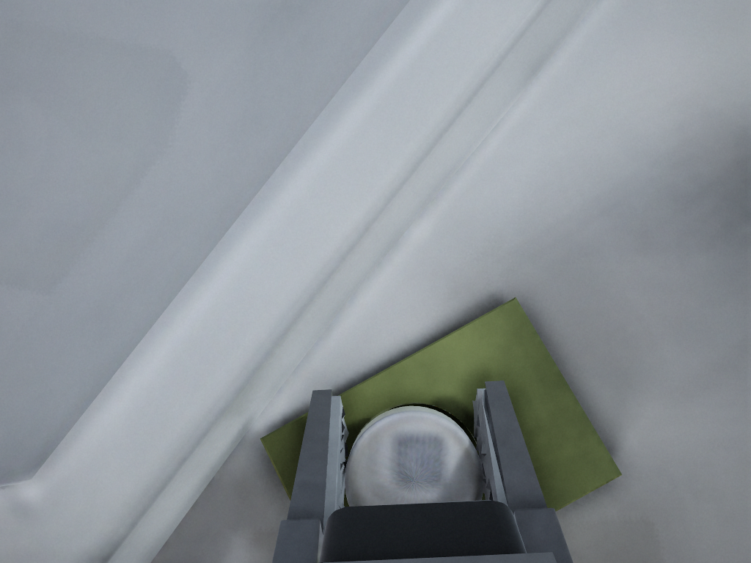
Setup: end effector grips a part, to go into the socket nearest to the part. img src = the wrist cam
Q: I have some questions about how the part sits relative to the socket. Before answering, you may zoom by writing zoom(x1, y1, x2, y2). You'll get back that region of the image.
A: zoom(280, 333, 510, 563)
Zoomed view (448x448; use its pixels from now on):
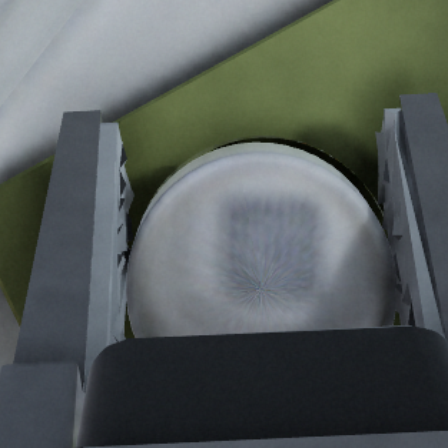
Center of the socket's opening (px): (263, 269)
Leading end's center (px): (258, 270)
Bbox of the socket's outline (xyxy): [132, 136, 396, 406]
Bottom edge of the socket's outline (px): (264, 407)
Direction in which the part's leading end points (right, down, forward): [0.03, 0.11, 0.99]
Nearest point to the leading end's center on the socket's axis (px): (260, 272)
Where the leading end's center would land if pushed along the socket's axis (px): (261, 266)

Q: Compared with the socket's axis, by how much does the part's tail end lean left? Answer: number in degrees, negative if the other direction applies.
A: -4.1

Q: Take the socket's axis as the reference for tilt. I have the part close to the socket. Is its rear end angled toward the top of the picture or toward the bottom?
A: Bottom

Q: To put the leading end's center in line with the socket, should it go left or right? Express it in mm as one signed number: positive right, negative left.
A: 0
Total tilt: 6.4°
